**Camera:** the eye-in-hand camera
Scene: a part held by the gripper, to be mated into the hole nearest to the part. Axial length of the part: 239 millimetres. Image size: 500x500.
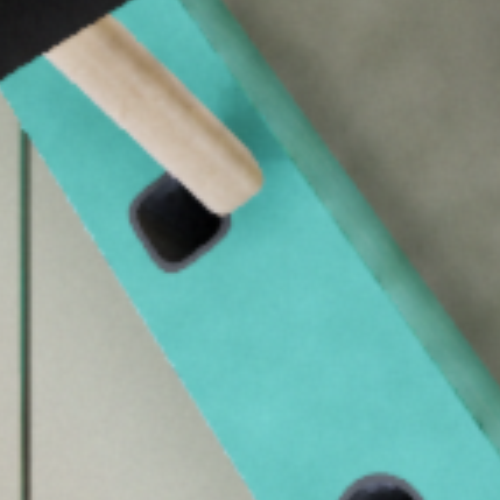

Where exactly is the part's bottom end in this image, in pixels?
x=230, y=179

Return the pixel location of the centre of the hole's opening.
x=179, y=217

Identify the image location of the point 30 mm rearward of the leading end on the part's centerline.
x=127, y=82

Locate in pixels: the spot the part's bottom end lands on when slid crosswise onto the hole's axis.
x=173, y=213

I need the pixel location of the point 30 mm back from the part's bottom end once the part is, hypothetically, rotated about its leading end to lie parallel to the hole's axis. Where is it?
x=142, y=117

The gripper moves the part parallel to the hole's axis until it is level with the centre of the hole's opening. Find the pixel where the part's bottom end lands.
x=235, y=183

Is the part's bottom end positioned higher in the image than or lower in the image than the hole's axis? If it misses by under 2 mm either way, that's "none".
Higher

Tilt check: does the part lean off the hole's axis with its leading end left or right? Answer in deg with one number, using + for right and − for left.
4

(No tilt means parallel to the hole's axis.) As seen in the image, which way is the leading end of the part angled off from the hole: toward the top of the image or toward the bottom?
bottom

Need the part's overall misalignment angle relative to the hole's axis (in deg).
10°
